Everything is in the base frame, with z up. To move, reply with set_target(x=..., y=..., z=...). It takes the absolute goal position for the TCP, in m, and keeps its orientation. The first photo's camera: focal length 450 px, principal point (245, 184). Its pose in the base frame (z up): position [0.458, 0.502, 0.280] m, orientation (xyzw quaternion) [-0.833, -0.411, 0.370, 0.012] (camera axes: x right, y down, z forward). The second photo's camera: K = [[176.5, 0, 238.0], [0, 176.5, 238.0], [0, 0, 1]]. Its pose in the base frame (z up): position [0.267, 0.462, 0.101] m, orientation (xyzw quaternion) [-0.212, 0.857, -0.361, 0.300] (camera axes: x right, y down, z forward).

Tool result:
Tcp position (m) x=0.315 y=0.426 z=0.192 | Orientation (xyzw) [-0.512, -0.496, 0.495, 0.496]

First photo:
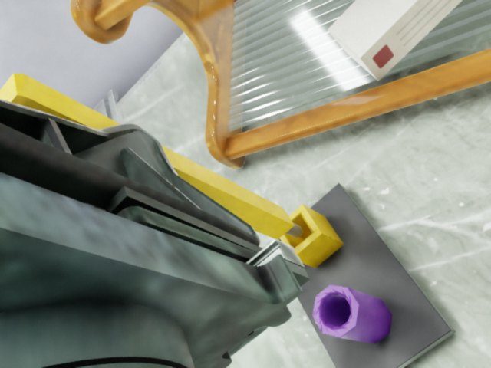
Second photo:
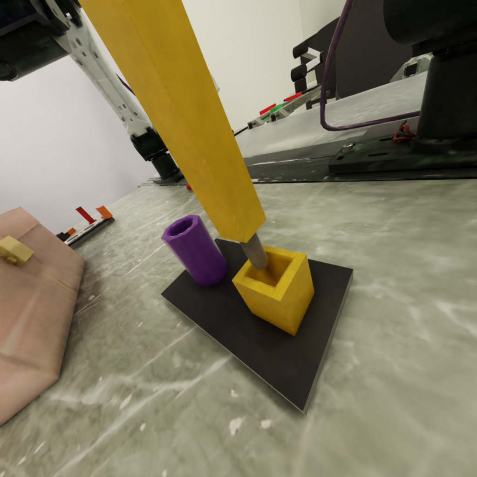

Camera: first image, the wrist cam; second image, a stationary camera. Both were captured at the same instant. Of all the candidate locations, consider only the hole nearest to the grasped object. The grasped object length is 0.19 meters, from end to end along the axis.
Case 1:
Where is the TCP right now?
x=0.315 y=0.426 z=0.192
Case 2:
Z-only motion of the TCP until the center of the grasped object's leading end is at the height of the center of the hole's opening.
set_target(x=0.315, y=0.426, z=0.191)
